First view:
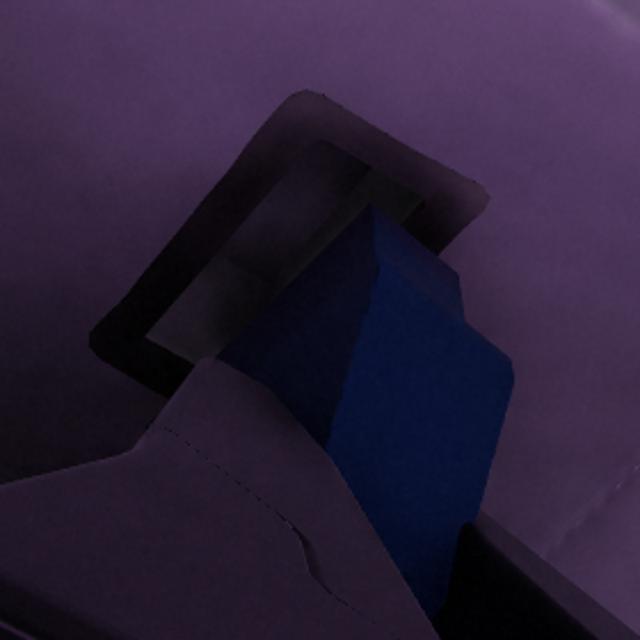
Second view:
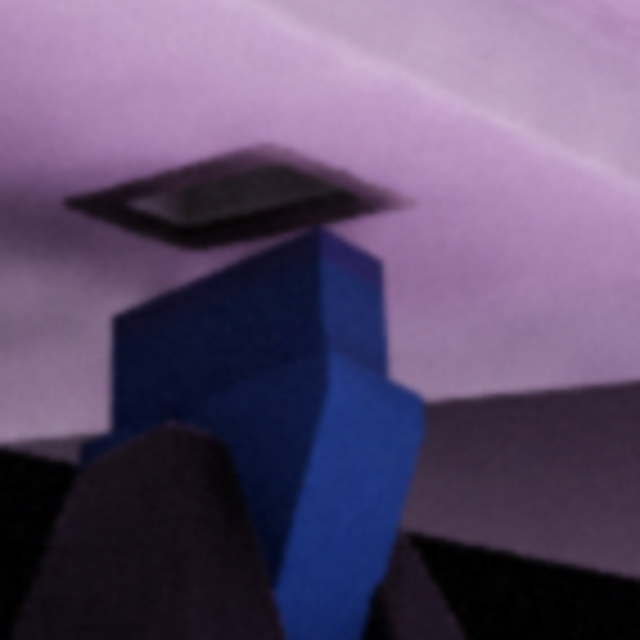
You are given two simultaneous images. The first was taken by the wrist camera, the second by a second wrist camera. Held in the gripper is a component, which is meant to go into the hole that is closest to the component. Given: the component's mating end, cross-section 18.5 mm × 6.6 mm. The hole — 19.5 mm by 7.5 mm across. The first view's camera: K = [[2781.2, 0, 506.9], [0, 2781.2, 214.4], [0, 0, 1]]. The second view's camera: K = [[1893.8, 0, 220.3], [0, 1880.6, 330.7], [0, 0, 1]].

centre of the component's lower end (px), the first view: (301, 351)
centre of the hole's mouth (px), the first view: (279, 274)
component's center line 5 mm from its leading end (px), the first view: (303, 396)
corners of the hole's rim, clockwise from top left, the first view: (318, 133), (432, 201), (243, 404), (134, 344)
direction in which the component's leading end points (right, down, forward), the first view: [-0.09, -0.44, 0.89]
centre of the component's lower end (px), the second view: (243, 289)
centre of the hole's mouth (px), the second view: (228, 203)
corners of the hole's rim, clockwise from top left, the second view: (99, 208), (279, 162), (368, 198), (184, 239)
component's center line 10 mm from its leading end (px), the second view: (246, 427)
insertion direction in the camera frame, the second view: [0.15, -0.96, 0.24]
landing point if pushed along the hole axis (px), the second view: (255, 211)
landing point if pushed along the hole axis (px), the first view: (312, 286)
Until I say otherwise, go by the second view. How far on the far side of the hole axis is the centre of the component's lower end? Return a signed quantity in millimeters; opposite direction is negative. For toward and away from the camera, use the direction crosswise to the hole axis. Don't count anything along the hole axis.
+1
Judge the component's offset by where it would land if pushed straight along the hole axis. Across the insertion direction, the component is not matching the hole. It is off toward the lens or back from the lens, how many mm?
Back from the lens, 1 mm.
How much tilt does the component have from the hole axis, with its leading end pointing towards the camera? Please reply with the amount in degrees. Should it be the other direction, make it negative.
-12.6
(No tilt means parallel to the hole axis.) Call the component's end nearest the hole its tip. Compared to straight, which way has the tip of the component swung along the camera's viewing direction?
Away from the camera
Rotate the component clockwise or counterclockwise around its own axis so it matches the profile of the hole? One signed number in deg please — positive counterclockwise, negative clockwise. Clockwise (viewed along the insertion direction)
+8.5
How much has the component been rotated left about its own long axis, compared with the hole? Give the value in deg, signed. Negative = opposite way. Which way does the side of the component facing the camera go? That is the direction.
-8.5
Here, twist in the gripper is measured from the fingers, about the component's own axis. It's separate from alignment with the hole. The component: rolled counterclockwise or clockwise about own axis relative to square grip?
clockwise
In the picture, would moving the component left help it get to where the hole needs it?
Yes
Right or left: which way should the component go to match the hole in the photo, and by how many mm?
Left, 2 mm
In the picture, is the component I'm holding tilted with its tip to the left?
Yes
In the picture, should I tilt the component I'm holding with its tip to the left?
No
